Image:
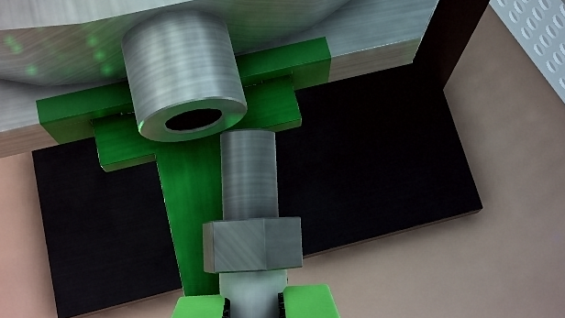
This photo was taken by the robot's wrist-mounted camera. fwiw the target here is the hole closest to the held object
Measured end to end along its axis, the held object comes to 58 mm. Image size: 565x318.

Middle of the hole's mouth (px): (194,120)
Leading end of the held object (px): (247,132)
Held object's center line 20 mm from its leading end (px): (251,241)
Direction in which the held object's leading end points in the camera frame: [-0.05, -0.99, 0.13]
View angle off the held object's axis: 82°
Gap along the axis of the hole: 0.43 cm
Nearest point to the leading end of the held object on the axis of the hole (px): (199,142)
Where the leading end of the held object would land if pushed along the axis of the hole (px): (242,110)

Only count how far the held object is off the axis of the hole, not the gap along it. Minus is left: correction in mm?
-9.0 mm

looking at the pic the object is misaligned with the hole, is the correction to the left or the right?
to the left

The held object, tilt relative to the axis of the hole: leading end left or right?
Right

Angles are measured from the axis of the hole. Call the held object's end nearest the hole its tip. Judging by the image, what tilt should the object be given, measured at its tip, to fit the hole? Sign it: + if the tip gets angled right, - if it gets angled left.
-11°

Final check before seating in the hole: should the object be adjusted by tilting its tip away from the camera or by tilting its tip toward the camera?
It should be adjusted by tilting its tip 10° away from the camera.
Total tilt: 15°
